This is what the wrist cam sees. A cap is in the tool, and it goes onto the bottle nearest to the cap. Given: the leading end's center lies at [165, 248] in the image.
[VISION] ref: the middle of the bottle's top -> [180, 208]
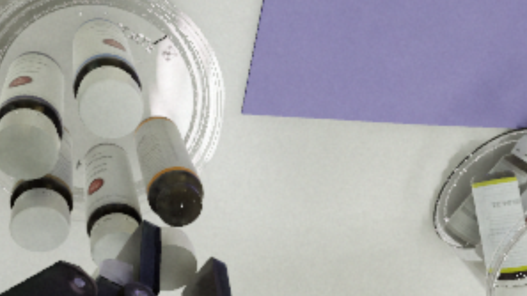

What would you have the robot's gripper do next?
Swing the cap's tail end 4.7 deg away from the camera, pivoting on its leading end. Shift the cap 10.2 mm right and 6.3 mm toward the camera. Then slide it straight on.
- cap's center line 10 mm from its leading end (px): [168, 263]
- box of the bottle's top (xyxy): [158, 189, 202, 226]
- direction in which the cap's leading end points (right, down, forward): [-0.19, -0.50, 0.85]
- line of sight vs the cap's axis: 34.5 deg
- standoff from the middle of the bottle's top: 14.2 mm
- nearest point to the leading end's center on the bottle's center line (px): [187, 229]
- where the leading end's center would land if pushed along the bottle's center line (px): [159, 227]
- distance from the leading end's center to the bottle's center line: 12.0 mm
